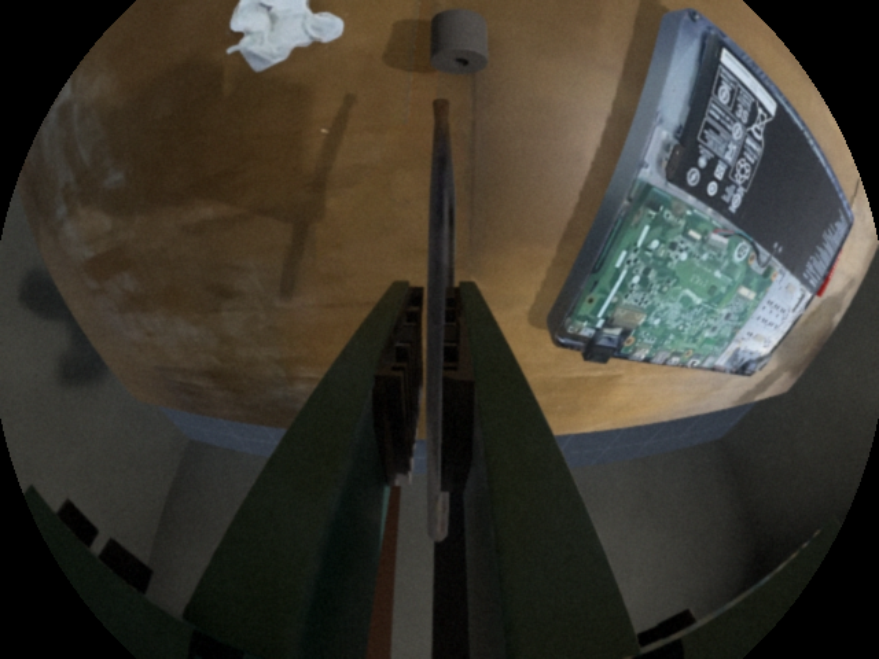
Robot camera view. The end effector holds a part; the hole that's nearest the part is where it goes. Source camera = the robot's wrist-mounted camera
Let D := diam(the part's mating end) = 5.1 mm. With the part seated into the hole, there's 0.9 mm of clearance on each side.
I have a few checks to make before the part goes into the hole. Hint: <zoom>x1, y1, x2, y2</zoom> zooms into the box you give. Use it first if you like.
<zoom>320, 0, 560, 240</zoom>
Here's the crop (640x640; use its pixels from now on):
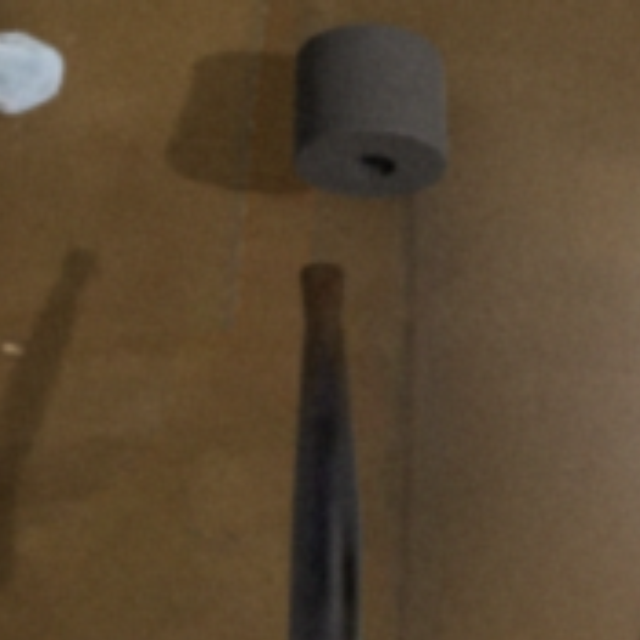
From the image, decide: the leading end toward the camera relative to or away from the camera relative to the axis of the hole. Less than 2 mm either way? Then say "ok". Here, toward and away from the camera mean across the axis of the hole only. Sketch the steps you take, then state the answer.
Leading end at (322, 273), hole at (370, 166)
Gap along the axis ≈ 25.6 mm
Pushed straight in, it lands at (323, 96)
Its miss has a component of 69.9 px toward the camera
Scale that way ≈ 3.77 px/mm
Offset = 69.9 / 3.77 = 18.5 mm
Answer: toward
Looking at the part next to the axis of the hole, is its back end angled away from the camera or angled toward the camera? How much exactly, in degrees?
10° toward
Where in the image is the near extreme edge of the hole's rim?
(371, 154)
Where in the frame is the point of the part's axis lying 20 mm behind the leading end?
(321, 430)
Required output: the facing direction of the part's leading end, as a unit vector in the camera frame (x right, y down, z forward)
[0.01, -0.99, -0.16]
